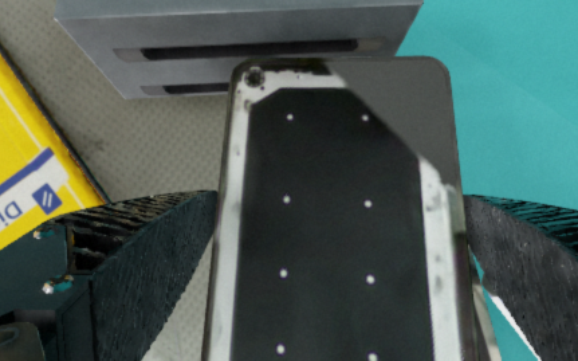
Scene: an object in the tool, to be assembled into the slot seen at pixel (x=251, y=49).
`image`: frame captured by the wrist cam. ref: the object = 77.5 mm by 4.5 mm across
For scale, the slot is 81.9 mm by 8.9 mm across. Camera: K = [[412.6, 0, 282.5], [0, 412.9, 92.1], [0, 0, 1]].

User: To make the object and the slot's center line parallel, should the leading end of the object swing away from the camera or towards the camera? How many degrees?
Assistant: away, 2°

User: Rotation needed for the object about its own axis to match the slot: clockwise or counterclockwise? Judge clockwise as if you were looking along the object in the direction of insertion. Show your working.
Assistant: Across its leading end, its midline runs from [244, 60] to [434, 57]
Matched to the slot, that would run from [241, 54] to [430, 64]
So it's rolled about 9° counterclockwise
Answer: clockwise

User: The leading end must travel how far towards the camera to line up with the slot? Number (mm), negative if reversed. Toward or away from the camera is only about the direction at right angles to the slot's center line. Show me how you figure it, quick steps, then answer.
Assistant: Leading end at [335, 59], slot at [251, 49]
Gap along the axis ≈ 7.8 mm
Pushed straight in, it lands at [333, 40]
Its miss has a component of 2.5 px towards the camera
Scale that way ≈ 1.34 px/mm
Offset = 2.5 / 1.34 = 1.9 mm
Answer: -1.9

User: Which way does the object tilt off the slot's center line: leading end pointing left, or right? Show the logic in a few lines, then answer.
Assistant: Leading end at [335, 59]
50 mm back along its center line: [335, 199]
If it were straight, that would be at [353, 198]
The difference has a component of 17.3 px left
At about 3.14 px/mm, that's 17.3 / 3.14 = 5.5 mm
Its tail end leans asin(5.5 / 50) = 6° that way, so its leading end points right
Answer: right
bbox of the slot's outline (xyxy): [139, 39, 360, 60]
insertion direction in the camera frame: [-0.06, -0.91, 0.40]
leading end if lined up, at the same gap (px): [252, 68]
